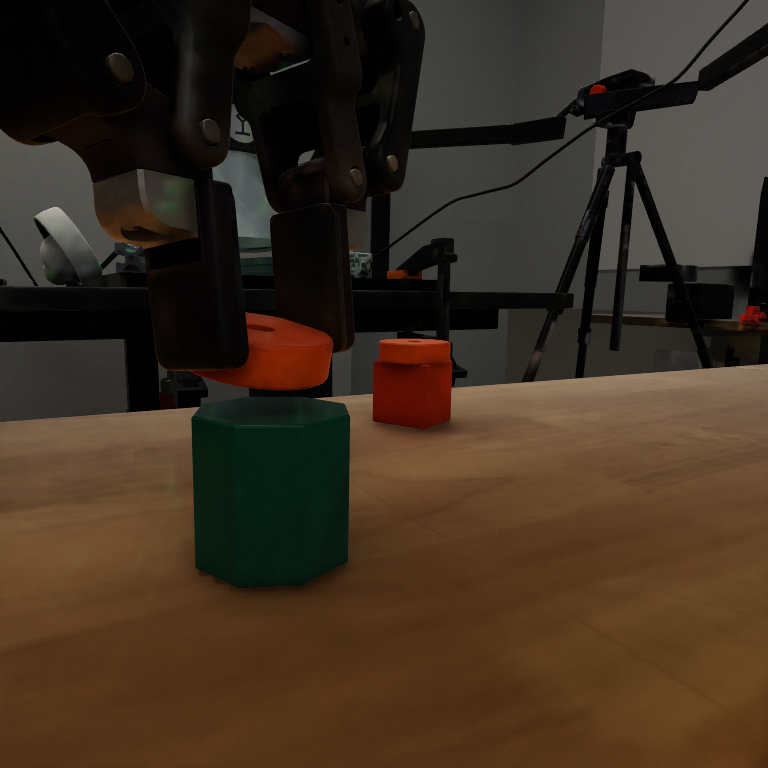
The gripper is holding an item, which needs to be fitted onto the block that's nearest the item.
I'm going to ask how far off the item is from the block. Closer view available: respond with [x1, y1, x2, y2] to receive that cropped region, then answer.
[100, 210, 440, 550]
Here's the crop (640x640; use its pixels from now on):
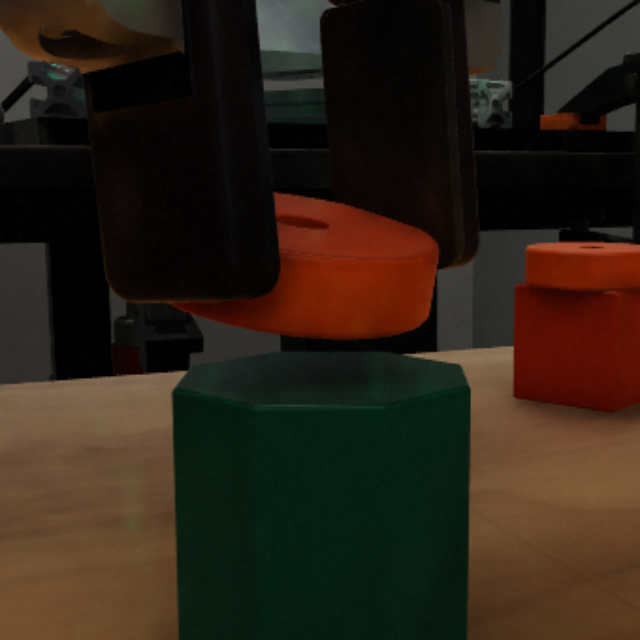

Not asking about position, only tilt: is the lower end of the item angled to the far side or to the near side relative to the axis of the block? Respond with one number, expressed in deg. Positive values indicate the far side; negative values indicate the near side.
+8

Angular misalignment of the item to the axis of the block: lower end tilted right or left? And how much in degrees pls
8 degrees left

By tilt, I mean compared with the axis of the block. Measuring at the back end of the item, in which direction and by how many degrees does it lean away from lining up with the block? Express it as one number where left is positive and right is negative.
-8°
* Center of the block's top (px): (325,374)
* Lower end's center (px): (288,295)
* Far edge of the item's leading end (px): (293,262)
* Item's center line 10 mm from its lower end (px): (299,221)
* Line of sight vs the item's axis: 75 degrees
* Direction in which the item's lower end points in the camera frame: [-0.19, 0.95, 0.26]
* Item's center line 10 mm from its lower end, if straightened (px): (287,218)
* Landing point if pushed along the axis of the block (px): (289,373)
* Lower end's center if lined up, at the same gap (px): (324,296)
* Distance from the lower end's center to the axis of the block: 5 mm
